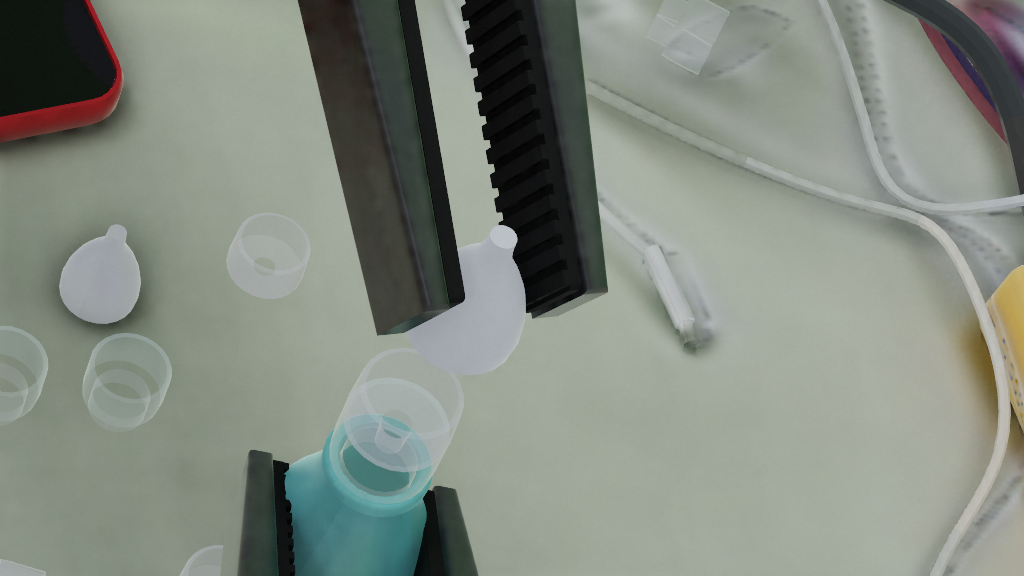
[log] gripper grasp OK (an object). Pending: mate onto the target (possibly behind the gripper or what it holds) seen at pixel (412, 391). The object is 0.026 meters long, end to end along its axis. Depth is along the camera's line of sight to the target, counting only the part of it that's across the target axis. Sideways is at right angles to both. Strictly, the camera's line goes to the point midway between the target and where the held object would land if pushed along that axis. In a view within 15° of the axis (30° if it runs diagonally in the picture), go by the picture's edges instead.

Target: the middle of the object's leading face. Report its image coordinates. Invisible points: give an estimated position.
[459, 326]

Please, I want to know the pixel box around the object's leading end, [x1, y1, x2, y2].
[402, 277, 515, 376]

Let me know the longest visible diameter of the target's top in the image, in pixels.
108 px

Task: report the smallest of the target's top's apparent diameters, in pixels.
87 px

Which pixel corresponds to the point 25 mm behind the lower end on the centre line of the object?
[501, 240]

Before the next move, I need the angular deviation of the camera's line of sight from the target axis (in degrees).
36 degrees

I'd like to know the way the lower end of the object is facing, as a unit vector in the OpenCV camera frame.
[-0.28, 0.56, 0.78]

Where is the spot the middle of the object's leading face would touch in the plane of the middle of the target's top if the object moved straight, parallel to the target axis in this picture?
[407, 428]

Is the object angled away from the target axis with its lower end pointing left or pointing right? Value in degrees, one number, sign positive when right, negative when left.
1

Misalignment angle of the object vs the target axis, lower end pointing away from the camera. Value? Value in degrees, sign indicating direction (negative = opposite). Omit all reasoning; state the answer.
0

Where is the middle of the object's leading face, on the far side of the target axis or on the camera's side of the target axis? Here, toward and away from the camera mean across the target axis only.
Camera's side

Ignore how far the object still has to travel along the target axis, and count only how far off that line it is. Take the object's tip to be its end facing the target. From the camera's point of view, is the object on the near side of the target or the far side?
The near side.
